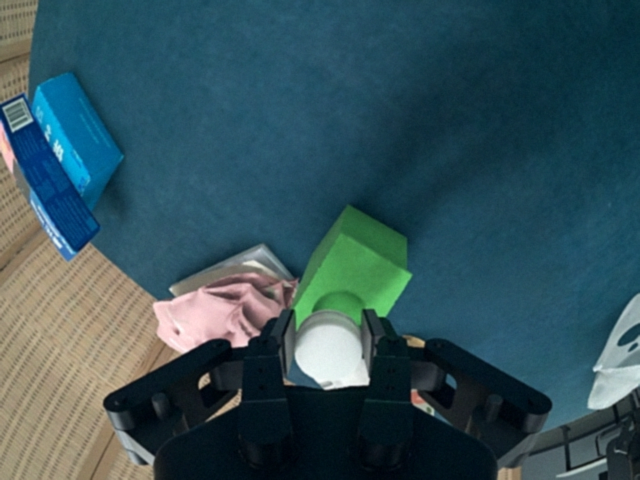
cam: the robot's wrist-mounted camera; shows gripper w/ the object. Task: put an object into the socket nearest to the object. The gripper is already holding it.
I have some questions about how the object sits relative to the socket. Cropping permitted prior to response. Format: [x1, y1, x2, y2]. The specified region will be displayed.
[240, 240, 390, 390]
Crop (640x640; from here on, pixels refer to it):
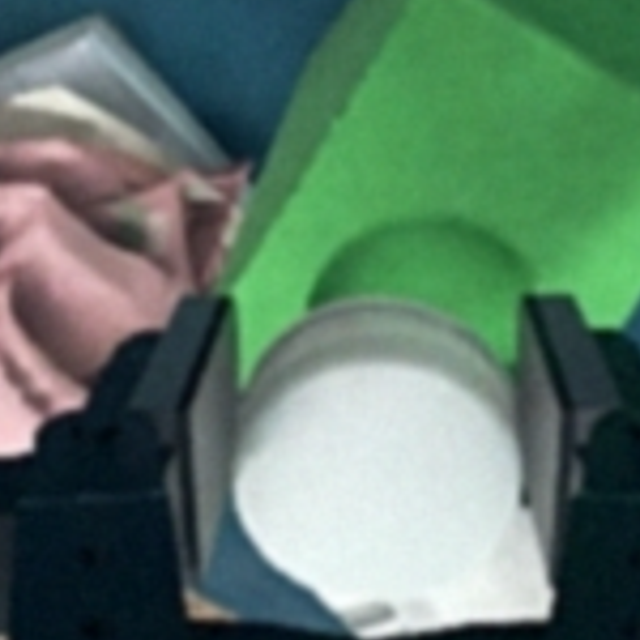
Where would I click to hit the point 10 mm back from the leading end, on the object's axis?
(377, 456)
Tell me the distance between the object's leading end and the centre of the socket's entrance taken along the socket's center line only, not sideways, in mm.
31.4 mm
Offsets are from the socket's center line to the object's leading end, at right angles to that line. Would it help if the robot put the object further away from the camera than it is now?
No
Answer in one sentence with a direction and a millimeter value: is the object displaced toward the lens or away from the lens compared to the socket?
It is displaced 1.5 mm away from the lens.
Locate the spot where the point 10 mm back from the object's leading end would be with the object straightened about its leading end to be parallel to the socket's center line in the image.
(377, 456)
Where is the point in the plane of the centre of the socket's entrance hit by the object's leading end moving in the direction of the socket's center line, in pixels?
(377, 338)
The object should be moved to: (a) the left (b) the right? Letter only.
b
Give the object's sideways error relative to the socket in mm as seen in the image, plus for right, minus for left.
-7.8 mm
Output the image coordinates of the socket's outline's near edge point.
(419, 211)
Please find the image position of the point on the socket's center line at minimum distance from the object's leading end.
(434, 410)
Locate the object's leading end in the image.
(377, 423)
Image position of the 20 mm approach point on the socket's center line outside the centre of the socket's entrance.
(430, 377)
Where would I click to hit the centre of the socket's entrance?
(425, 327)
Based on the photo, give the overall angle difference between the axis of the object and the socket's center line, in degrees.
0.4°
